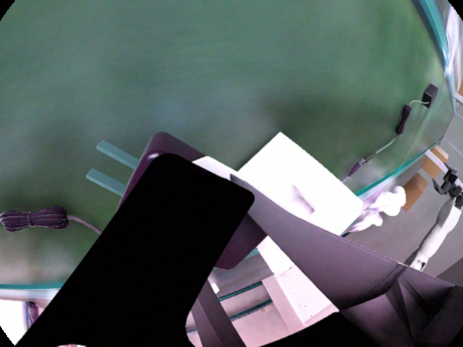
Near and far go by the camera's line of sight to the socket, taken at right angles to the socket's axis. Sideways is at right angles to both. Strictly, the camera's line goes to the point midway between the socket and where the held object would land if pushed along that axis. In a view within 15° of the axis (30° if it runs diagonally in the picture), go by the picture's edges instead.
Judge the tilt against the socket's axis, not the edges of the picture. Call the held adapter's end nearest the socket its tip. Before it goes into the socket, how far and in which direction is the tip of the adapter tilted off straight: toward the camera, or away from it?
20° toward the camera
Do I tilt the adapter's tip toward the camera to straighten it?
No.
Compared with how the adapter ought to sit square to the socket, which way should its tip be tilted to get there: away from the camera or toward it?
Away from the camera
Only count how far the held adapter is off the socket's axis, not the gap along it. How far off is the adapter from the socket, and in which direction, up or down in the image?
17.4 mm down
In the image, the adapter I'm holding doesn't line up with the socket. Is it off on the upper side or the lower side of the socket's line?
lower
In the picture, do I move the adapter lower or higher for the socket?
Move it higher in the picture.
